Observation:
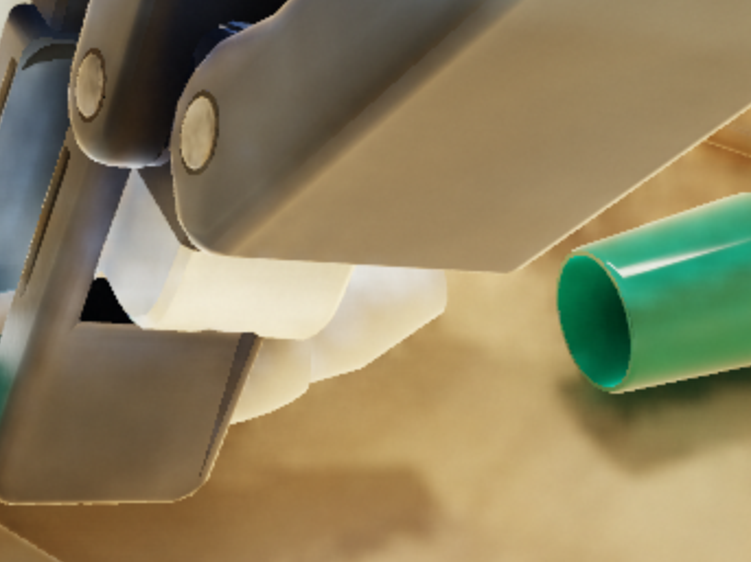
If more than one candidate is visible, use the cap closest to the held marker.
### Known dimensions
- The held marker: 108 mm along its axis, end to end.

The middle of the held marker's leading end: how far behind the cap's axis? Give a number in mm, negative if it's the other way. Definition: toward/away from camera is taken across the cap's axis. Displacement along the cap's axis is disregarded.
-1.7

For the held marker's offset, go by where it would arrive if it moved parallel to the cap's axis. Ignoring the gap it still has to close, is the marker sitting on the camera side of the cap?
Yes

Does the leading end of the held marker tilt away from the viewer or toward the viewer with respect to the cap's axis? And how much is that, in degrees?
2 deg toward

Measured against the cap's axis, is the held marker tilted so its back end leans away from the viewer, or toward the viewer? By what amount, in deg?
2 deg away

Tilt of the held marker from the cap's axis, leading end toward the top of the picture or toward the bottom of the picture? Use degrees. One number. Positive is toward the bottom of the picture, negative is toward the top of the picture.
-1
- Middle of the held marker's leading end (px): [430, 275]
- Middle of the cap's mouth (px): [593, 321]
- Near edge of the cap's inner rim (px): [626, 314]
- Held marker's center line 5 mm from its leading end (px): [385, 287]
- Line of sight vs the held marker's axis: 68 deg
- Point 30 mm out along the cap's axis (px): [340, 390]
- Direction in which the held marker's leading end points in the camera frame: [0.89, -0.22, 0.40]
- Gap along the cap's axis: 18.1 mm
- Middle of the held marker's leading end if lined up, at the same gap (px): [445, 361]
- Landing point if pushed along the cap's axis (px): [579, 238]
